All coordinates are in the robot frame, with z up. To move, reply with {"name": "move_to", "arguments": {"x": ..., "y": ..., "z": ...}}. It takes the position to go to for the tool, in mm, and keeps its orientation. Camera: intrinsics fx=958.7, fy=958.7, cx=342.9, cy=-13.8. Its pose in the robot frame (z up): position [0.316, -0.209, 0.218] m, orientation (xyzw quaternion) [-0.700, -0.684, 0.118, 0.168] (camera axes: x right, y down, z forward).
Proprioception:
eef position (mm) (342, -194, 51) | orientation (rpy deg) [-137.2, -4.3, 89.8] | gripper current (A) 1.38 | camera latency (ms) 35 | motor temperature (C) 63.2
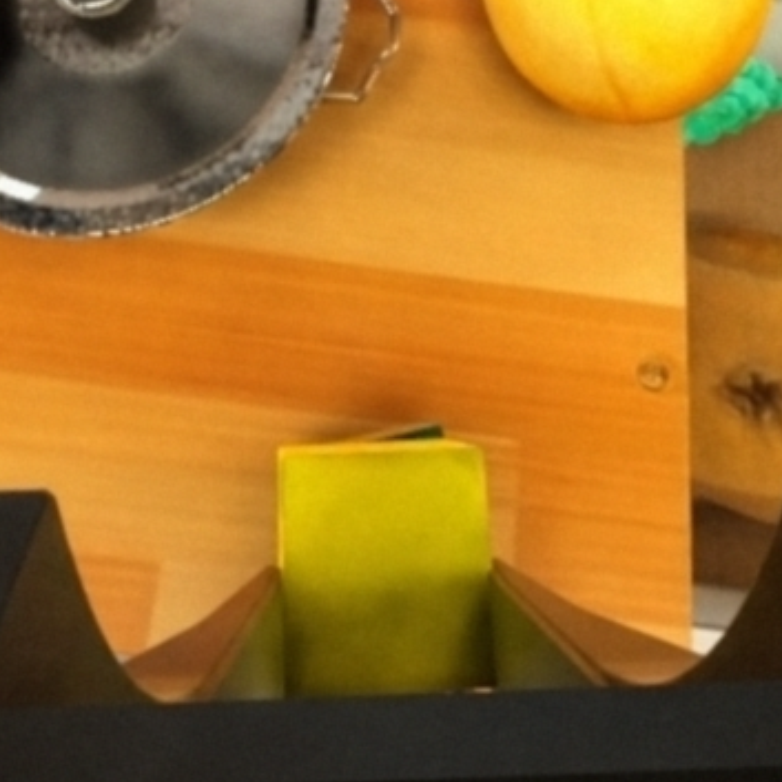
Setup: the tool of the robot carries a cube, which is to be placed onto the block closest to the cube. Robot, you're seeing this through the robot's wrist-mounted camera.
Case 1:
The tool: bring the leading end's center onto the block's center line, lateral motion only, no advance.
{"name": "move_to", "arguments": {"x": 342, "y": -191, "z": 51}}

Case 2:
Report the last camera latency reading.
35 ms
